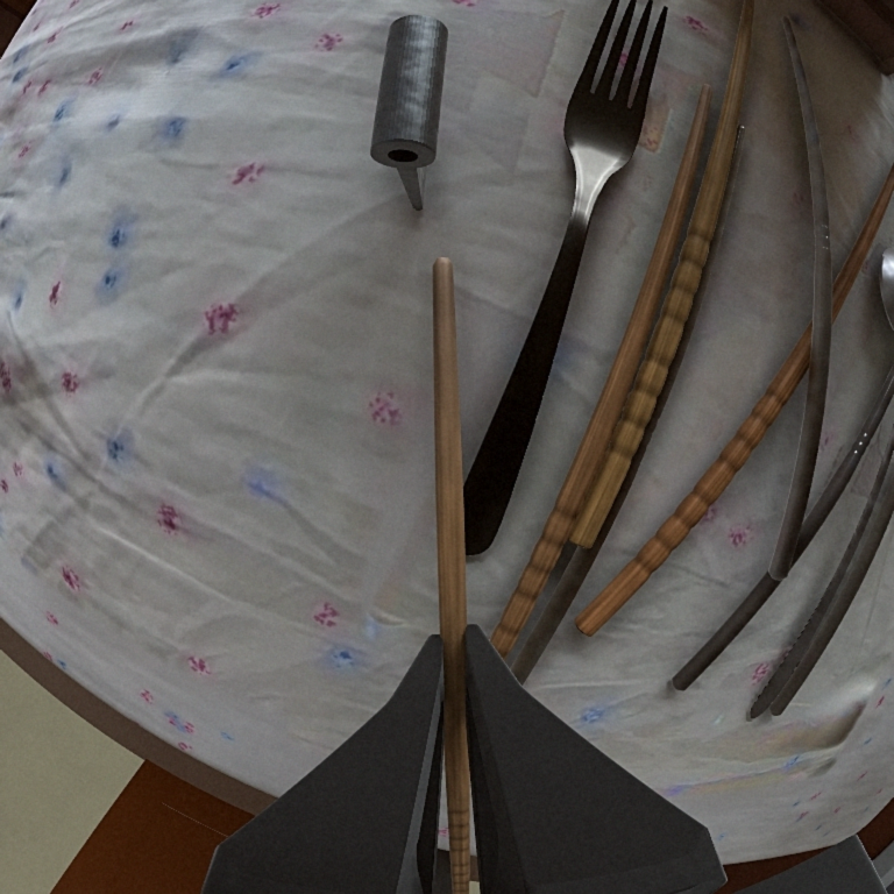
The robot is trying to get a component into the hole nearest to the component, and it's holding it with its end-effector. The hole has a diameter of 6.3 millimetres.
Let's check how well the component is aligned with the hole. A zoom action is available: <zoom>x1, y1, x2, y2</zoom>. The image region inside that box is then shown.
<zoom>330, 80, 660, 410</zoom>
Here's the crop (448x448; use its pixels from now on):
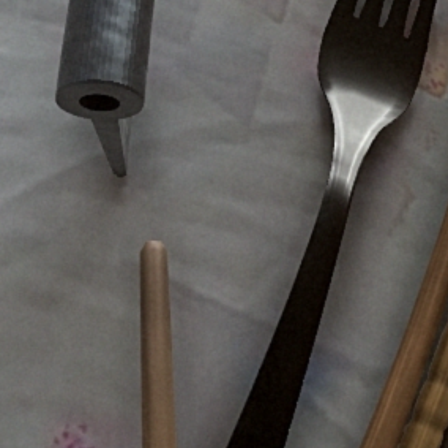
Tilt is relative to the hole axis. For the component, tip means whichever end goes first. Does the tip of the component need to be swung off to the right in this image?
Yes.
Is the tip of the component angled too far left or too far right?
Too far left
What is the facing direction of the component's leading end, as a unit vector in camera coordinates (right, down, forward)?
[-0.03, -0.98, -0.20]
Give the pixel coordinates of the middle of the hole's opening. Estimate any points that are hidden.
[99, 102]
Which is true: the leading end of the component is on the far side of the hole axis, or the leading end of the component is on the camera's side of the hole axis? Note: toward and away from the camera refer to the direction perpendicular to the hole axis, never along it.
camera's side
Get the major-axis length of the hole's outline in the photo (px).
41 px
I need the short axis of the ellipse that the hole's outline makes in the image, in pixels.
17 px
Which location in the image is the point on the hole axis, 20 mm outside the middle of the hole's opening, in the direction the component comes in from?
[87, 222]
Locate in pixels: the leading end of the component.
[153, 242]
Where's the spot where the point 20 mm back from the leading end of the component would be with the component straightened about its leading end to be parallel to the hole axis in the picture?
[142, 381]
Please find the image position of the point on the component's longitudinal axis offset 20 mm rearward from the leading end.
[157, 381]
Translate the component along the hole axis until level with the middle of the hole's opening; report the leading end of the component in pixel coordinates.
[164, 98]
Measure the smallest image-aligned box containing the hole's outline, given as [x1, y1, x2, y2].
[78, 94, 120, 111]
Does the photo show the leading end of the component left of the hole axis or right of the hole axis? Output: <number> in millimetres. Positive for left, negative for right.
-9.7
